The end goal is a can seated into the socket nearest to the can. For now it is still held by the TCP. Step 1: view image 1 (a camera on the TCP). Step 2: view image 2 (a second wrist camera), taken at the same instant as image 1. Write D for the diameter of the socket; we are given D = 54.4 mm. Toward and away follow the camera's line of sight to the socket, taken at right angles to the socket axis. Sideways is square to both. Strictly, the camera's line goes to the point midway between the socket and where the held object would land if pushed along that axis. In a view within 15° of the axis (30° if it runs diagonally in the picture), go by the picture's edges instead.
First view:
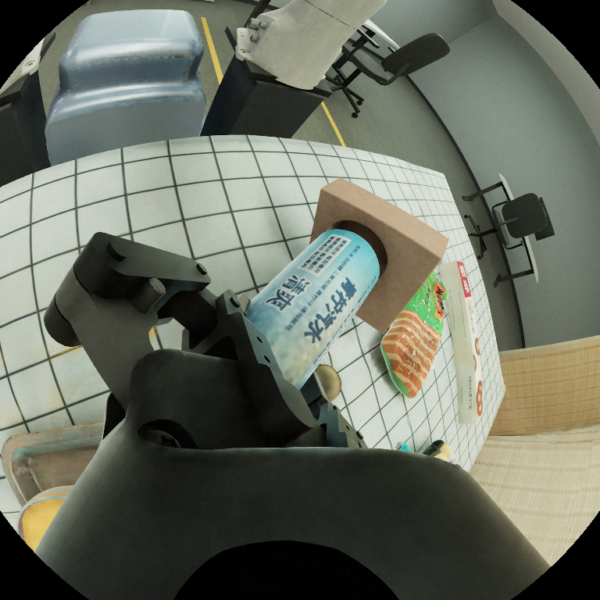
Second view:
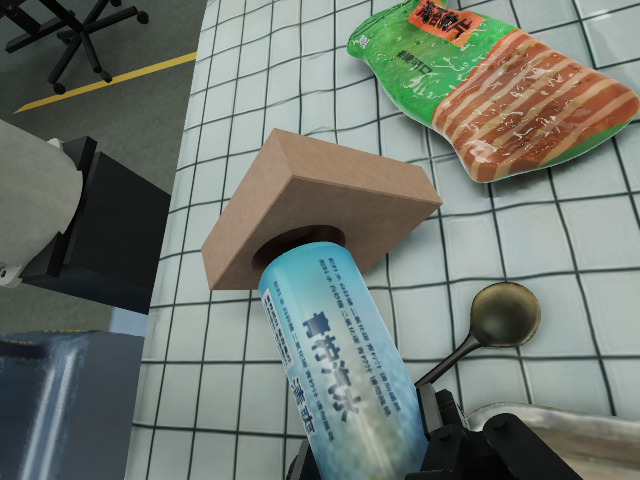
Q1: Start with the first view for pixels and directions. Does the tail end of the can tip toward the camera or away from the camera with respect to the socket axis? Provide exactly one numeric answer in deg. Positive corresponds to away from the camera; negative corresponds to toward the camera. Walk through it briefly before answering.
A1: Leading end at (349, 257)
50 mm back along its center line: (311, 301)
If it were straight, that would be at (310, 298)
The difference has a component of 1.6 px away from the camera
At about 0.87 px/mm, that's 1.6 / 0.87 = 1.8 mm
Its tail end leans asin(1.8 / 50) = 2° that way, so its leading end points toward the camera
Final answer: 2
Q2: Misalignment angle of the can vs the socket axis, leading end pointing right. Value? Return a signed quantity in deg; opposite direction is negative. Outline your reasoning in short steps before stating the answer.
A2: Leading end at (349, 257)
50 mm back along its center line: (311, 301)
If it were straight, that would be at (310, 298)
The difference has a component of 2.7 px right
At about 1.6 px/mm, that's 2.7 / 1.6 = 1.7 mm
Its tail end leans asin(1.7 / 50) = 2° that way, so its leading end points left
Final answer: -2
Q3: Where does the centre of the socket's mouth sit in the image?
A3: (354, 252)
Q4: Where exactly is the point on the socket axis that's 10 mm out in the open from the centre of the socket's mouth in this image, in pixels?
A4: (348, 259)
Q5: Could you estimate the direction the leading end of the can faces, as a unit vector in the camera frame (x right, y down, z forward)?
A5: [0.59, -0.65, 0.49]
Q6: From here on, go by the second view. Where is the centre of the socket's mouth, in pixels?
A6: (299, 254)
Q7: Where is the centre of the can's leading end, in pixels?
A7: (302, 266)
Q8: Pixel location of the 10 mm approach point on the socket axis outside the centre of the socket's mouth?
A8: (304, 269)
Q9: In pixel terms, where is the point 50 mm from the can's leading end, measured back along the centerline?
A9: (337, 352)
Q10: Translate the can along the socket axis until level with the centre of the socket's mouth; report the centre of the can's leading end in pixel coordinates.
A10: (298, 254)
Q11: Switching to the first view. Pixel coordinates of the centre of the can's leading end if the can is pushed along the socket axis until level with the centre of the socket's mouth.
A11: (354, 252)
